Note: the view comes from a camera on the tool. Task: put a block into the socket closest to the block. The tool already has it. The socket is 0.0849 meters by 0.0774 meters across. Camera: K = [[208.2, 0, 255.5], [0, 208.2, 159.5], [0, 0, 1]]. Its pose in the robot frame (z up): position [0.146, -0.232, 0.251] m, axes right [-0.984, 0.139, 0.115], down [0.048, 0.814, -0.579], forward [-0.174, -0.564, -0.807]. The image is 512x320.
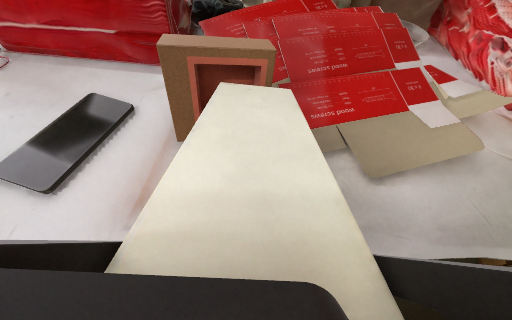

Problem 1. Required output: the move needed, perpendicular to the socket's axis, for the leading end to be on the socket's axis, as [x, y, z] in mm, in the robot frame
[24.6, -1.2, 5.6]
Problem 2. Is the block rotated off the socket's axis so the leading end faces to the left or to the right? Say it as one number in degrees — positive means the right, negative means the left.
8
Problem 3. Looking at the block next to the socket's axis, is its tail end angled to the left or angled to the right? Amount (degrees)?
Left, 8°
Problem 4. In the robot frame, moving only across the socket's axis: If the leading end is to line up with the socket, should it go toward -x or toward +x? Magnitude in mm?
+x, 24.6 mm
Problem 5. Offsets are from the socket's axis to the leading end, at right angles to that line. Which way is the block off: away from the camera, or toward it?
away
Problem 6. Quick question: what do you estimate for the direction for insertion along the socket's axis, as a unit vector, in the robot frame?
[0.00, -0.98, -0.20]
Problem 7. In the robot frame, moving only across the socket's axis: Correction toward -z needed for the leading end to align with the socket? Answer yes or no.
No
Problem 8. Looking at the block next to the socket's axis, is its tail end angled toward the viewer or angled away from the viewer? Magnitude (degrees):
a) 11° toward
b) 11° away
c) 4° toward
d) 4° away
a
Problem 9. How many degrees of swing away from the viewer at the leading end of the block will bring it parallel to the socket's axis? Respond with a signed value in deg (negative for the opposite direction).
-11
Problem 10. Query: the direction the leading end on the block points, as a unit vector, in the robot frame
[-0.18, -0.92, -0.35]
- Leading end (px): (252, 121)
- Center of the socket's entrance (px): (228, 98)
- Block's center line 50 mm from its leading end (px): (251, 142)
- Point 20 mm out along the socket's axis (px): (229, 106)
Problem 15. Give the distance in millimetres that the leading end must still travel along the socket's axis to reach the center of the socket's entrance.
Unclear at this size: probably 22 to 51 mm. A closer look would settle it.
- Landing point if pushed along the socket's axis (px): (247, 103)
